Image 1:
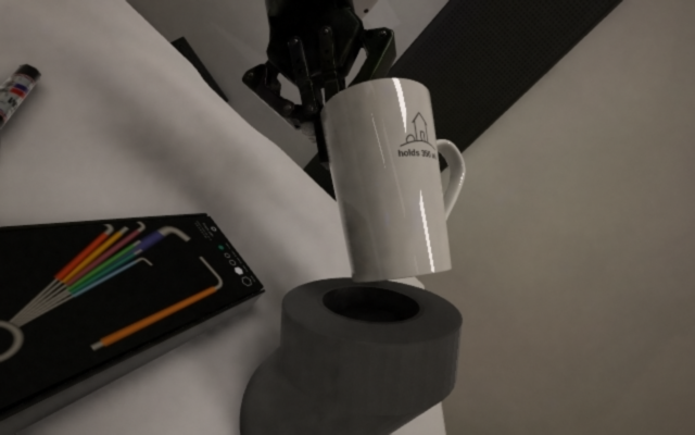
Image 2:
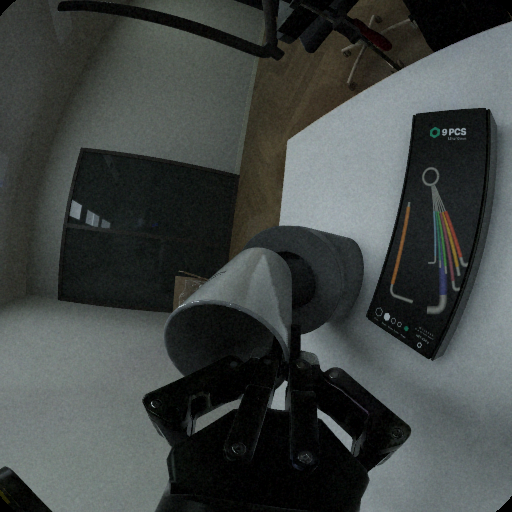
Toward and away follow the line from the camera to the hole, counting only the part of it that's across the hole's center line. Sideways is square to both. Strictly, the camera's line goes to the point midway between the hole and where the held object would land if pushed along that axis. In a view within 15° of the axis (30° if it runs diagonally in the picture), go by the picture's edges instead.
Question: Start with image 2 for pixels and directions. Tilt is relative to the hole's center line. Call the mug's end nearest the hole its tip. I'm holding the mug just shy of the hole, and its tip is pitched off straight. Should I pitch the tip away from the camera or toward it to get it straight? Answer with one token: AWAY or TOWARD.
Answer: TOWARD
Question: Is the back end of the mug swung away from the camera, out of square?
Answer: No
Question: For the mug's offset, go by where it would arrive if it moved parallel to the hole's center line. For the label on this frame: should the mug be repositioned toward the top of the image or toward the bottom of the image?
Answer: Bottom
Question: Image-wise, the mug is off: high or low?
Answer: High
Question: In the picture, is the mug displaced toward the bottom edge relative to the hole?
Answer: No
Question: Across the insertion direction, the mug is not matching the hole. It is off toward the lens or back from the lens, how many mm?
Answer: Back from the lens, 13 mm.
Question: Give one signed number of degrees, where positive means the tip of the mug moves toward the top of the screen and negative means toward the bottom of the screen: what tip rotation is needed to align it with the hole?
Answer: -17
